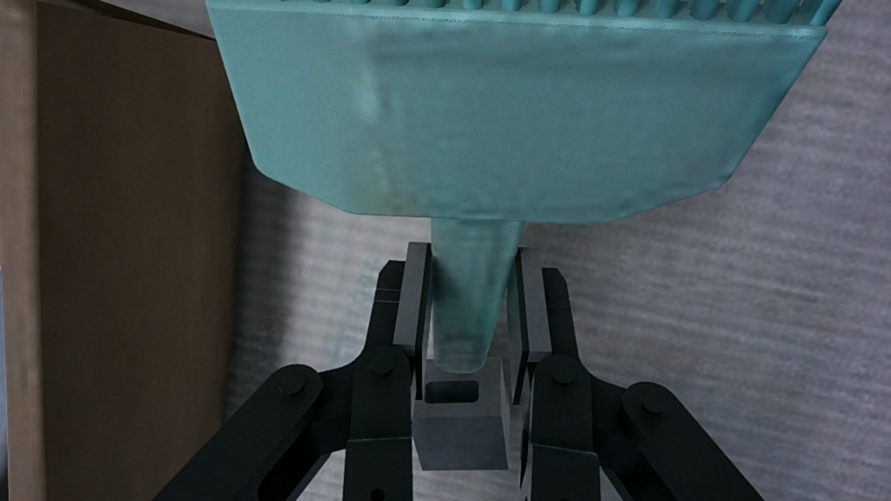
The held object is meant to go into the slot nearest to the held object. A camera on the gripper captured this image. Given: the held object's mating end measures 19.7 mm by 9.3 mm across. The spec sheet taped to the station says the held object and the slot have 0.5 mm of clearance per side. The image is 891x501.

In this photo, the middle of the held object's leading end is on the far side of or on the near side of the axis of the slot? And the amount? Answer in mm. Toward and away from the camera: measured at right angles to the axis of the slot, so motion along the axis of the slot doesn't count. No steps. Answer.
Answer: near side, 4.9 mm

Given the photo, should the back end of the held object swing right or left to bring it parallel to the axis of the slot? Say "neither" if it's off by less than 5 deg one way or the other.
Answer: left

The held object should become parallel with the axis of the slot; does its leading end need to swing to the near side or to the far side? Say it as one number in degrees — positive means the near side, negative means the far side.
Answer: 13

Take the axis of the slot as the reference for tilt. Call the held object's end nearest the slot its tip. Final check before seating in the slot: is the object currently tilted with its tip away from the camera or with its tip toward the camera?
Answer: It is tilted with its tip 13° away from the camera.

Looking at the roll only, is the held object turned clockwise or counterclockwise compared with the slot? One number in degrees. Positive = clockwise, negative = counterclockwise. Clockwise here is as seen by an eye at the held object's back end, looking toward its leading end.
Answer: -1

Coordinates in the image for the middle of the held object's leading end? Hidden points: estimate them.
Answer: (458, 363)

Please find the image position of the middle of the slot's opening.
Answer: (451, 391)

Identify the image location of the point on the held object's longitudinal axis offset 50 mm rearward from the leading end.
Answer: (469, 278)

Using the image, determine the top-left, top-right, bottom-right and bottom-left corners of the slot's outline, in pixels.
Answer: (426, 381), (479, 380), (478, 402), (423, 403)

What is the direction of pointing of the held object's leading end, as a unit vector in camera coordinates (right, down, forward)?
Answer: [-0.04, 0.64, 0.77]

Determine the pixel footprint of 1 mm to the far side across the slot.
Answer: 2.1

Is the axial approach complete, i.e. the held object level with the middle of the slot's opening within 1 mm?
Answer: no

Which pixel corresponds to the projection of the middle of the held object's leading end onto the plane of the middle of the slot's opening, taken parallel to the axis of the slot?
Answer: (465, 399)

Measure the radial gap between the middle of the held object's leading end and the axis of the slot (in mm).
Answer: 6.7 mm
